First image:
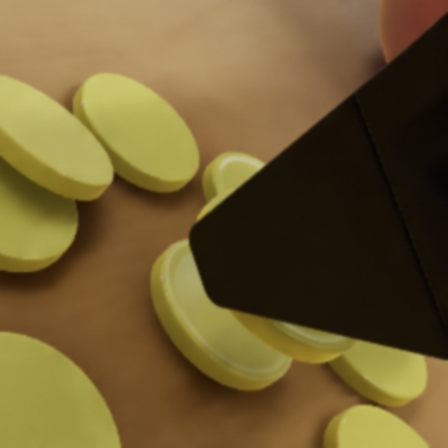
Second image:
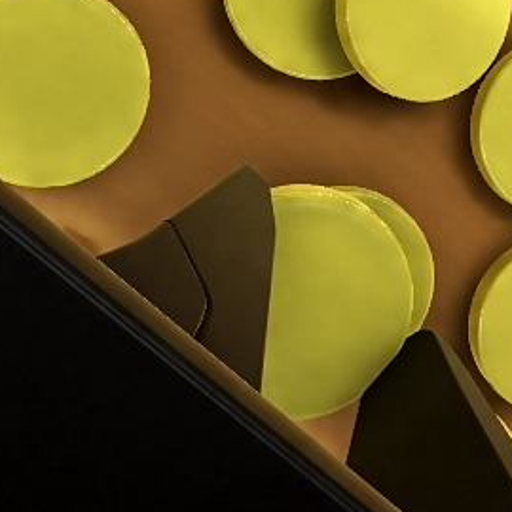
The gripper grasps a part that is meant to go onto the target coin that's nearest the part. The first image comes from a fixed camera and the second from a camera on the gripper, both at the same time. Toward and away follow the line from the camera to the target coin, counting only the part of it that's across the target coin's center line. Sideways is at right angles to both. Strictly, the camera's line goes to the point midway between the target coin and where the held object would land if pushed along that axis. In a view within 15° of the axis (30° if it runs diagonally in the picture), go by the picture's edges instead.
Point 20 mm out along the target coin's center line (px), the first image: (314, 238)
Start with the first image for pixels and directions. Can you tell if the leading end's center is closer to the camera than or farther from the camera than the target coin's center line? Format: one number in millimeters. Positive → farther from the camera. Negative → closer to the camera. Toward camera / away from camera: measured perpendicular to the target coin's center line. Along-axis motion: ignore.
-11.9
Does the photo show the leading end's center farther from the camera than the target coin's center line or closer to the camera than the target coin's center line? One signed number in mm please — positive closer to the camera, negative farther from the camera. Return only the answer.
11.9
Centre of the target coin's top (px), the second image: (344, 286)
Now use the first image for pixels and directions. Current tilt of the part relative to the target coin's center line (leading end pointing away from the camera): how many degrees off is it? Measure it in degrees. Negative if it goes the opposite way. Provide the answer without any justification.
0
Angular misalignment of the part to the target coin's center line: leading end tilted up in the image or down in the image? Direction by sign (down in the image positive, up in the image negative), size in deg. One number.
0
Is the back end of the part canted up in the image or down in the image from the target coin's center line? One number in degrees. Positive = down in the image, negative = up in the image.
0
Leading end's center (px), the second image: (295, 295)
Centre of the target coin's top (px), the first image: (230, 305)
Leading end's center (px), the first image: (270, 278)
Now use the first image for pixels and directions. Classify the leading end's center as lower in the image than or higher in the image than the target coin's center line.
Lower
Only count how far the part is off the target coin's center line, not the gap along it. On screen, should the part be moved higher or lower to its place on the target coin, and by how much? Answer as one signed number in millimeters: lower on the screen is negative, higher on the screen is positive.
+0.6 mm
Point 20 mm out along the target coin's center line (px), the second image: (383, 347)
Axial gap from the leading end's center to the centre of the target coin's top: 16.5 mm
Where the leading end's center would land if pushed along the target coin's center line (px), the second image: (275, 251)
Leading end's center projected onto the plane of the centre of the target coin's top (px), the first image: (199, 334)
